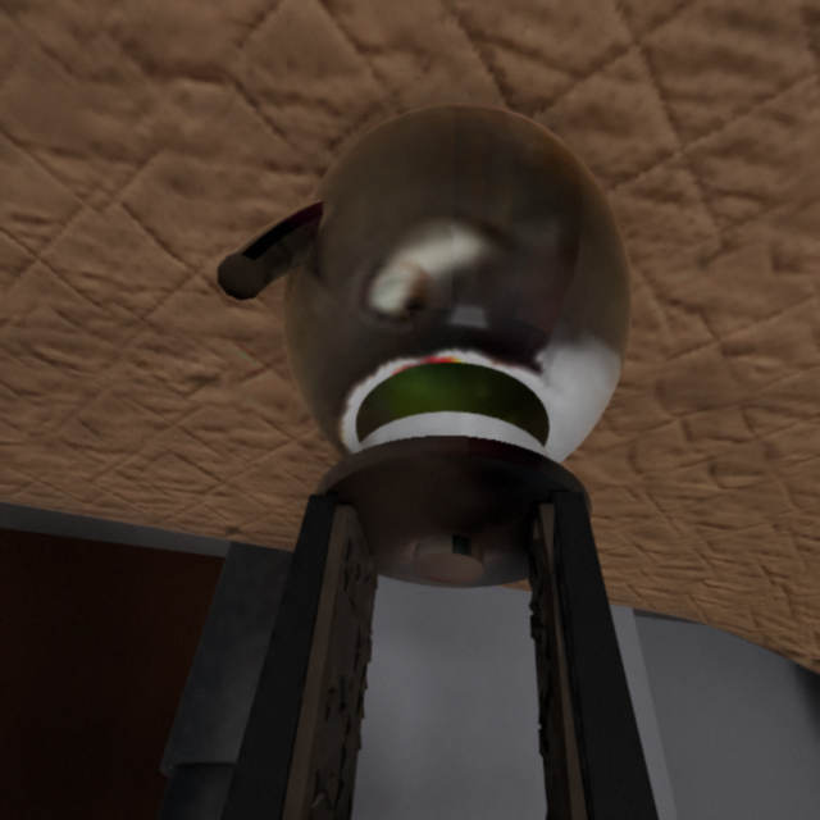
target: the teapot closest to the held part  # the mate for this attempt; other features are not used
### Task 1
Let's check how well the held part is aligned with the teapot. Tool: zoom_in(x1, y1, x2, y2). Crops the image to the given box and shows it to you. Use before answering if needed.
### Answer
zoom_in(240, 170, 720, 650)
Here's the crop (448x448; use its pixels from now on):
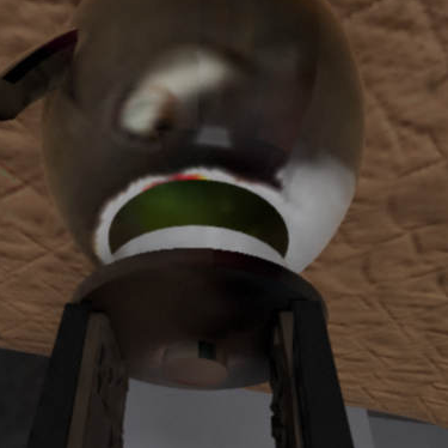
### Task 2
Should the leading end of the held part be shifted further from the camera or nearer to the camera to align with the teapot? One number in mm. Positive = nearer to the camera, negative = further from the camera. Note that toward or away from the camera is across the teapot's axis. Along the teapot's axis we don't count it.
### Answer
-7
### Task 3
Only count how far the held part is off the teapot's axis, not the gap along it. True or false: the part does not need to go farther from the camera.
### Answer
False
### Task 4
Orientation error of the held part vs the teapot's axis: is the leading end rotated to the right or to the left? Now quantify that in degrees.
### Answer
0 degrees
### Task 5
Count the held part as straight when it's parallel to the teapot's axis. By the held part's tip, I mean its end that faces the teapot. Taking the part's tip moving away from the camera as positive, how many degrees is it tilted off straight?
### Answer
-3°
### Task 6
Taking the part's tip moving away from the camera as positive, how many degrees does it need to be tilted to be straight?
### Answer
3°
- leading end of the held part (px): (196, 285)
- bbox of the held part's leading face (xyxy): [105, 225, 291, 331]
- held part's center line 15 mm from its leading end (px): (195, 358)
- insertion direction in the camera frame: [0.06, -0.73, 0.68]
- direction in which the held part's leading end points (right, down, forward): [0.07, -0.76, 0.65]
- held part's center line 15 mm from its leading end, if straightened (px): (195, 356)
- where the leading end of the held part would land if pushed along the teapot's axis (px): (197, 225)
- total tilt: 3 degrees
